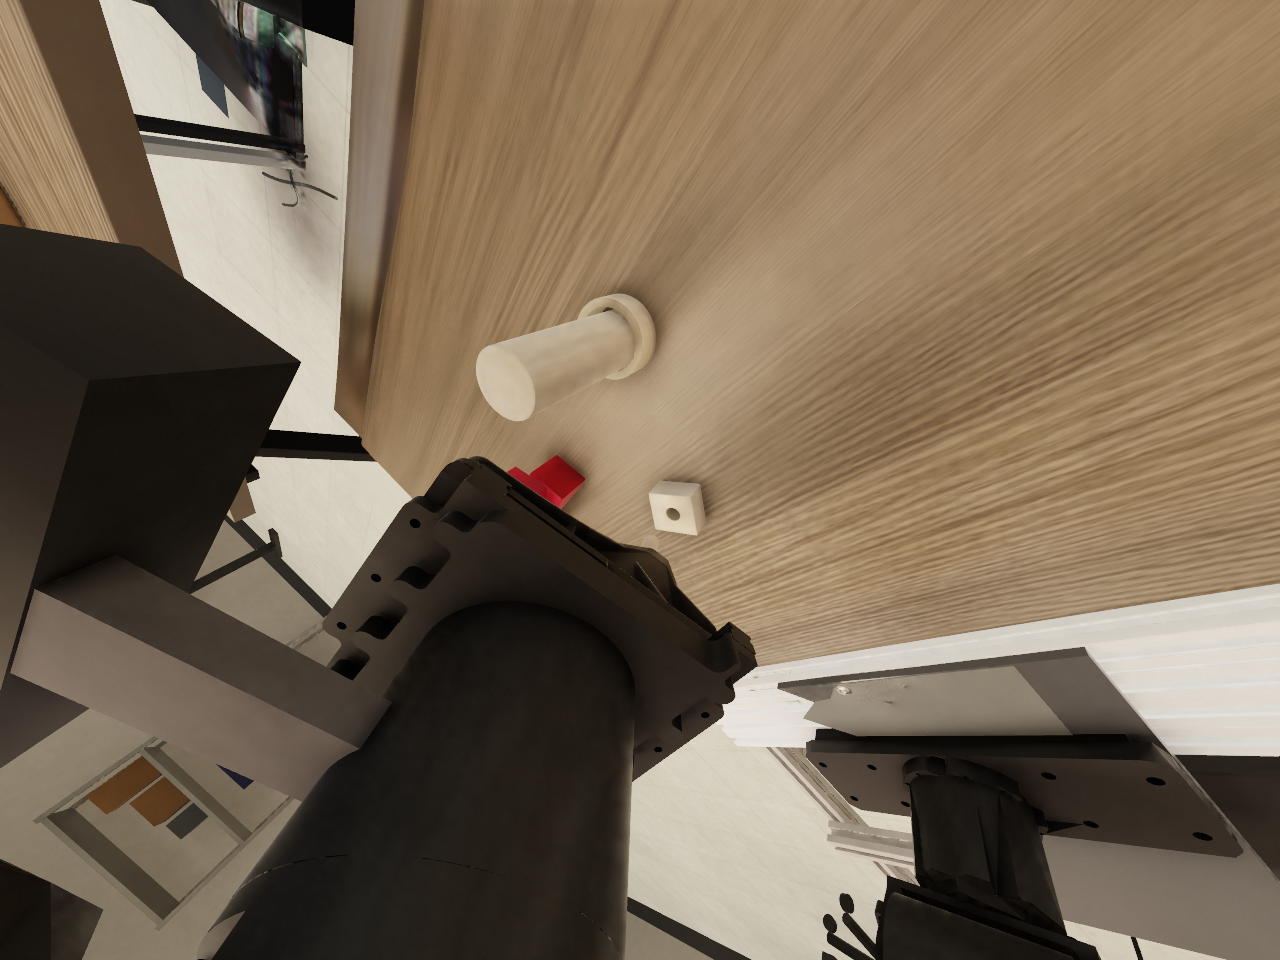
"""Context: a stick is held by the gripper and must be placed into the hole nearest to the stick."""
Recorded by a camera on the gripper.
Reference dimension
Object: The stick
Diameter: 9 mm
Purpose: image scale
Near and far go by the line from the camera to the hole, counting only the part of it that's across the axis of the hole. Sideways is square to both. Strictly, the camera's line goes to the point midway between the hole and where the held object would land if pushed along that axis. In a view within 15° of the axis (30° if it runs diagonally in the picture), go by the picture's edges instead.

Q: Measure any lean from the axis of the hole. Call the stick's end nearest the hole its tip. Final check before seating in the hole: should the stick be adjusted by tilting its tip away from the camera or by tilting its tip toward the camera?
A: It should be adjusted by tilting its tip 25° toward the camera.
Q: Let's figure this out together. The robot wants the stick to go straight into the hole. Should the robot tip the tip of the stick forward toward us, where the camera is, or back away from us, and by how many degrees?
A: Forward toward us, 25 degrees.
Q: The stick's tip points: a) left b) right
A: a
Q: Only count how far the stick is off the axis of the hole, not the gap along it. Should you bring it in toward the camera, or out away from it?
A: In toward the camera
